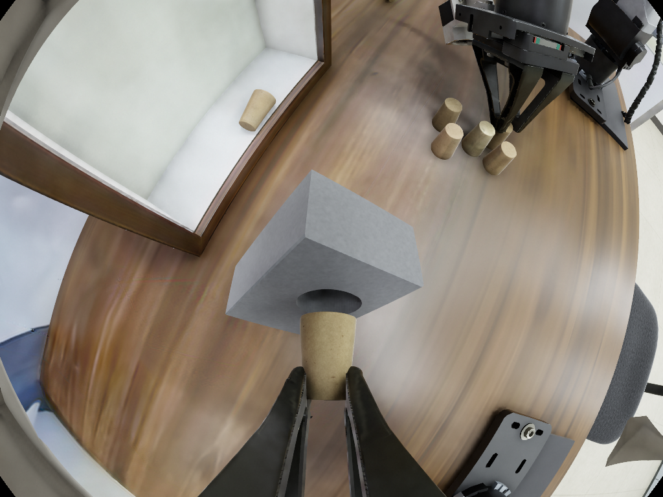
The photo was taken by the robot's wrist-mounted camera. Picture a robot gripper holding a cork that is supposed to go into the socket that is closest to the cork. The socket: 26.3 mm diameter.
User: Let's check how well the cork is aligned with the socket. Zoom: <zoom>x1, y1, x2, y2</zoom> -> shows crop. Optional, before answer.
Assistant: <zoom>230, 240, 420, 430</zoom>
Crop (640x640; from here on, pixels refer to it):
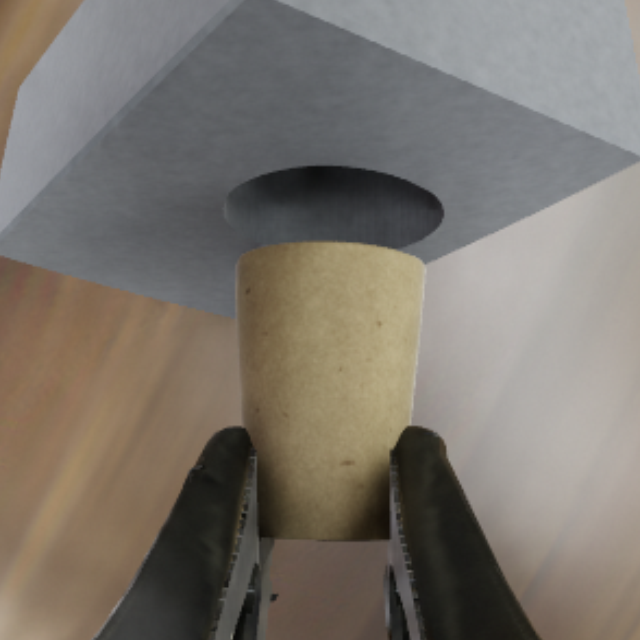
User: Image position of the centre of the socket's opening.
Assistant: (332, 216)
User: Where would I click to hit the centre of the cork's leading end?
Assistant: (330, 266)
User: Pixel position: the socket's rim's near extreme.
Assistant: (334, 165)
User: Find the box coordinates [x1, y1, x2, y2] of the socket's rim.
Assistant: [223, 165, 443, 256]
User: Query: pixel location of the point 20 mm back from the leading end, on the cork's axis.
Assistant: (326, 443)
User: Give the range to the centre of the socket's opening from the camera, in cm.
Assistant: 11.2 cm
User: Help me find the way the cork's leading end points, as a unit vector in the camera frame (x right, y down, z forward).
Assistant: [0.02, -0.87, 0.49]
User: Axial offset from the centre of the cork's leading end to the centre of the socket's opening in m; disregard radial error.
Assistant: 0.0077 m
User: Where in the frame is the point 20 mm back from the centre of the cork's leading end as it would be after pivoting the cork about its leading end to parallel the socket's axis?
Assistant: (325, 441)
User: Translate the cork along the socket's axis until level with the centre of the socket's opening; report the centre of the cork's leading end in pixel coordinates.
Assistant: (331, 205)
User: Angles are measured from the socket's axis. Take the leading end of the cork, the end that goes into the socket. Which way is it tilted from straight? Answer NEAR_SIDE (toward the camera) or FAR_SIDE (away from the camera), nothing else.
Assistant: NEAR_SIDE
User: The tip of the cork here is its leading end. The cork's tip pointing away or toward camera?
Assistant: toward
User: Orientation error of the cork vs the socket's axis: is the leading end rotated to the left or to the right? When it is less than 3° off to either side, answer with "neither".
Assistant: neither
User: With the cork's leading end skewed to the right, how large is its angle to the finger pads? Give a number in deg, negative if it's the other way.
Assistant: 1
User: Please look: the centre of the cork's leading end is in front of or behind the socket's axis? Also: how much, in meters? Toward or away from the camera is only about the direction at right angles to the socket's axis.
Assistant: 0.0031 m in front
